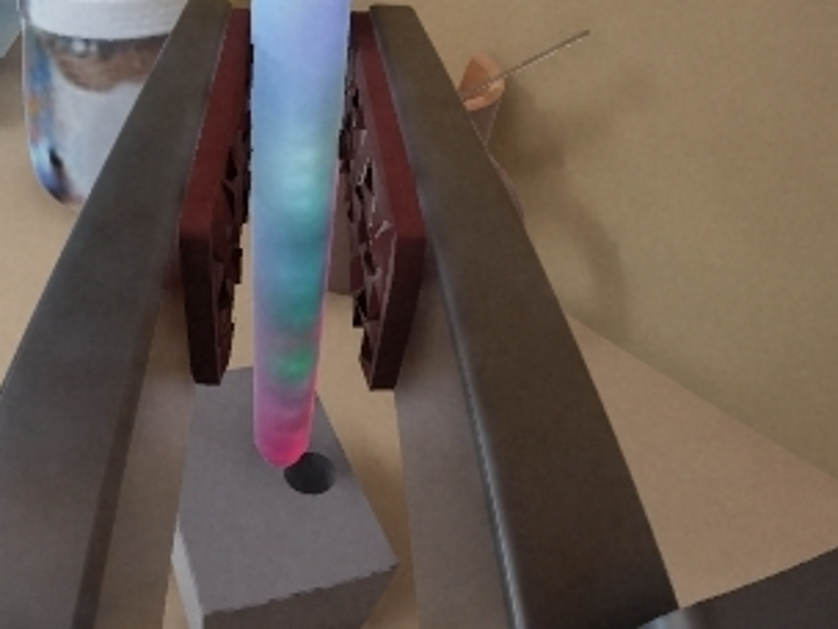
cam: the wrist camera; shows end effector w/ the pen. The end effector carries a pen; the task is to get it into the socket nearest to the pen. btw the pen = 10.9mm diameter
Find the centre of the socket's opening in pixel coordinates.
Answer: [310, 473]
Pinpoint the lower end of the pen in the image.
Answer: [281, 451]
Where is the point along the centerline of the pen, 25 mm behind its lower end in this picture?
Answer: [284, 394]
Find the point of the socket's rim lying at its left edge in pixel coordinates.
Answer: [283, 468]
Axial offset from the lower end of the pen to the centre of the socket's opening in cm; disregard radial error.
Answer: 0.84 cm
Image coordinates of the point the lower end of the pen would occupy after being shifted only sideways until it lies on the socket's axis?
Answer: [315, 453]
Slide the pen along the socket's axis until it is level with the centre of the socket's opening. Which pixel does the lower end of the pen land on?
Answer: [277, 470]
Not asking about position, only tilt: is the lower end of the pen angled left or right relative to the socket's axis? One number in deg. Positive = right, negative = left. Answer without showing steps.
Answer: 3
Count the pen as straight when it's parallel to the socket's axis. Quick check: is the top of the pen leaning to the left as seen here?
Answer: Yes.
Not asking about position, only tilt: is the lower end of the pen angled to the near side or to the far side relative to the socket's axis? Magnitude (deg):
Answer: Far side, 9°
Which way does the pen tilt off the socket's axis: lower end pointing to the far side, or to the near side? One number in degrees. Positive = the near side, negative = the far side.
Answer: -9
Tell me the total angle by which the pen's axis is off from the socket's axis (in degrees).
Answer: 9°
